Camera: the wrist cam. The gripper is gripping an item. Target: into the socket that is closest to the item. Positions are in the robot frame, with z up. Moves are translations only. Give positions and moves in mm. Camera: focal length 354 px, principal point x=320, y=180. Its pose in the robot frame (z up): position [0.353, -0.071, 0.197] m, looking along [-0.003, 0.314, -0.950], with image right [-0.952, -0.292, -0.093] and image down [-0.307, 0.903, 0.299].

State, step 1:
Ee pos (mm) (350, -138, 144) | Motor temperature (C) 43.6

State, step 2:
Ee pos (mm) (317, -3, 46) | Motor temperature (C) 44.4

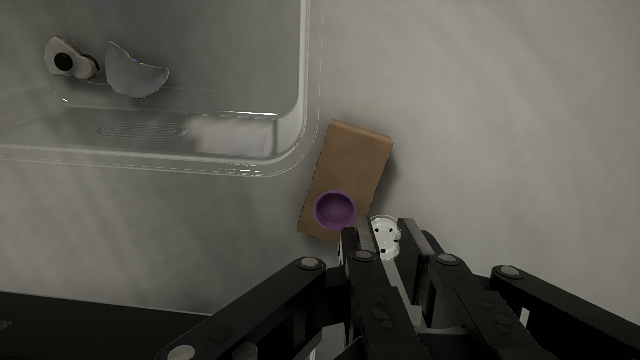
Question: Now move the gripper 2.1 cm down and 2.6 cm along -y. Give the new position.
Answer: (317, -29, 25)

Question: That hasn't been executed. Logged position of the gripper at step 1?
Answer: (350, -138, 144)
